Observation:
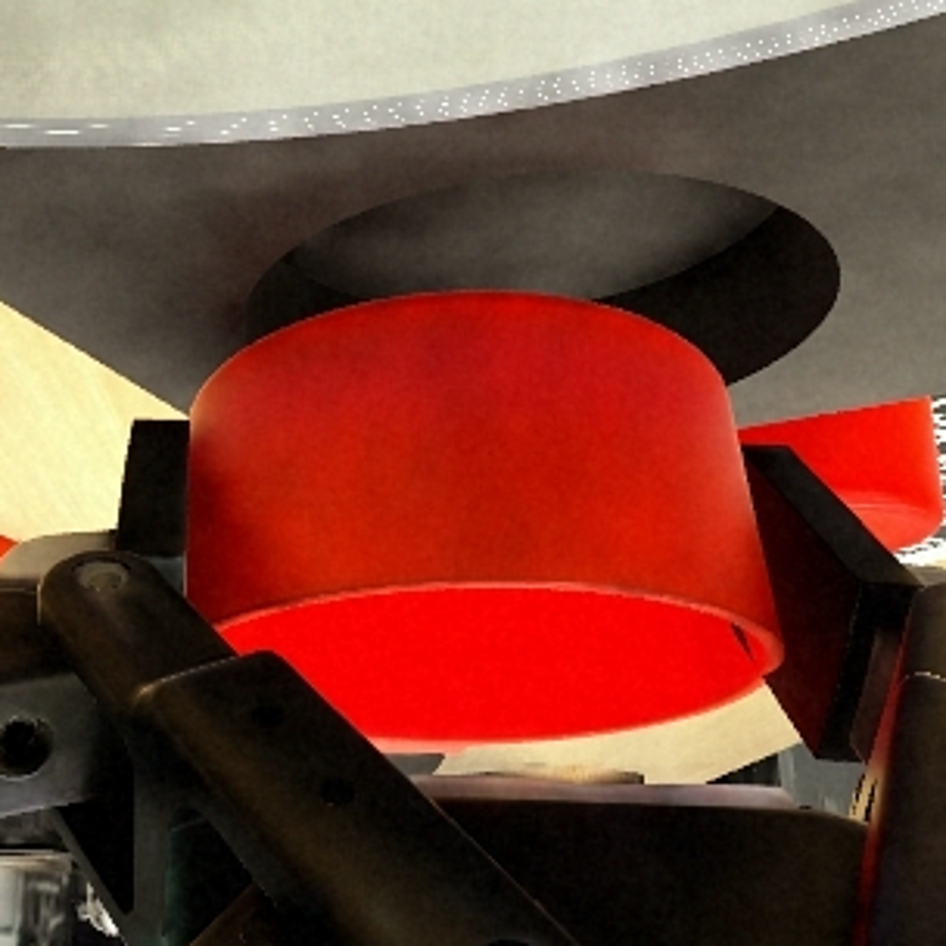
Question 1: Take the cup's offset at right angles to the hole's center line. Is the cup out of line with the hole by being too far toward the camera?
No
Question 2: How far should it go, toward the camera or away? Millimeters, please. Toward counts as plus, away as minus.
+3.2 mm
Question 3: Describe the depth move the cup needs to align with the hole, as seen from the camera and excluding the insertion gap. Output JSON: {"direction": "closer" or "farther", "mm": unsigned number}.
{"direction": "closer", "mm": 3.2}
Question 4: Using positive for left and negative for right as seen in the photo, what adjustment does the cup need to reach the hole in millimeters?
-11.2 mm
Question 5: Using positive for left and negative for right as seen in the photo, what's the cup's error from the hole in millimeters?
+11.2 mm
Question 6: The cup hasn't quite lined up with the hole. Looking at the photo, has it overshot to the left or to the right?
It has overshot to the left.
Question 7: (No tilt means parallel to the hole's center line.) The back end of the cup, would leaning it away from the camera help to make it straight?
Yes
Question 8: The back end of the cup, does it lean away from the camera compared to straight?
No
